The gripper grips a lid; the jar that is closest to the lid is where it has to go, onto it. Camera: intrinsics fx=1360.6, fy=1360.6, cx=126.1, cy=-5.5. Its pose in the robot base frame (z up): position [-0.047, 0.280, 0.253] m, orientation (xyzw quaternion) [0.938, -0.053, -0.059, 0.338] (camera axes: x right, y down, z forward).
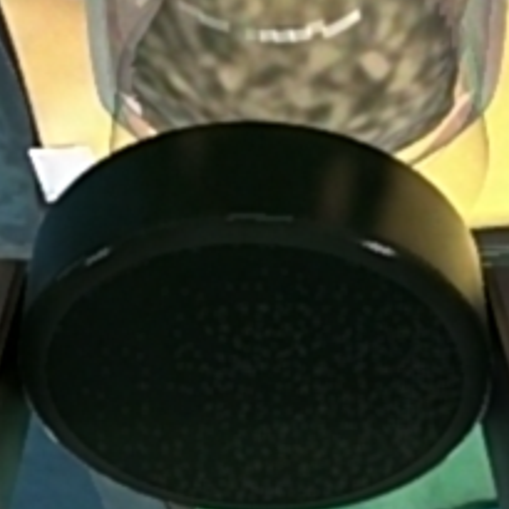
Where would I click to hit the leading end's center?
[252, 282]

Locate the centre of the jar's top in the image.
[294, 117]

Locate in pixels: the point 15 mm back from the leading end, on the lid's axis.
[251, 366]

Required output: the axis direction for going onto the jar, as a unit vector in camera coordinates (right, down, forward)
[0.07, -0.64, 0.76]

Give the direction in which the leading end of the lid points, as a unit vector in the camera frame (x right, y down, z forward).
[0.08, -0.60, 0.80]

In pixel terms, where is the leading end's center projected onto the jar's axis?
[299, 281]

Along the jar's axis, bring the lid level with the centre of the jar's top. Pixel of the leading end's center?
[252, 118]

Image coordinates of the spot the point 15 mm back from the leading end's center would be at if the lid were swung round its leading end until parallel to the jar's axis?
[251, 369]

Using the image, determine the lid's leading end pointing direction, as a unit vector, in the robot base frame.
[0.00, -0.05, -1.00]

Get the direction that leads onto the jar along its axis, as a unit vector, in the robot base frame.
[0.00, 0.00, -1.00]

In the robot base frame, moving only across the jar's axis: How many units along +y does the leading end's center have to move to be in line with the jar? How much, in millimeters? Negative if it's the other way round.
0

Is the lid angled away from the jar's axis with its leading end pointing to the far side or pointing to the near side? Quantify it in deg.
far side, 3°

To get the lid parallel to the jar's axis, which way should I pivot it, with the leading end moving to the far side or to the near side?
near side

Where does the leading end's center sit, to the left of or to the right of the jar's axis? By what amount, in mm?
left, 7 mm

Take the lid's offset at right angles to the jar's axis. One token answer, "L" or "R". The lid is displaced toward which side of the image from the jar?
L

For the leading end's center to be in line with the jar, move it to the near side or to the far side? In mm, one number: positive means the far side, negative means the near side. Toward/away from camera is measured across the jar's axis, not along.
0
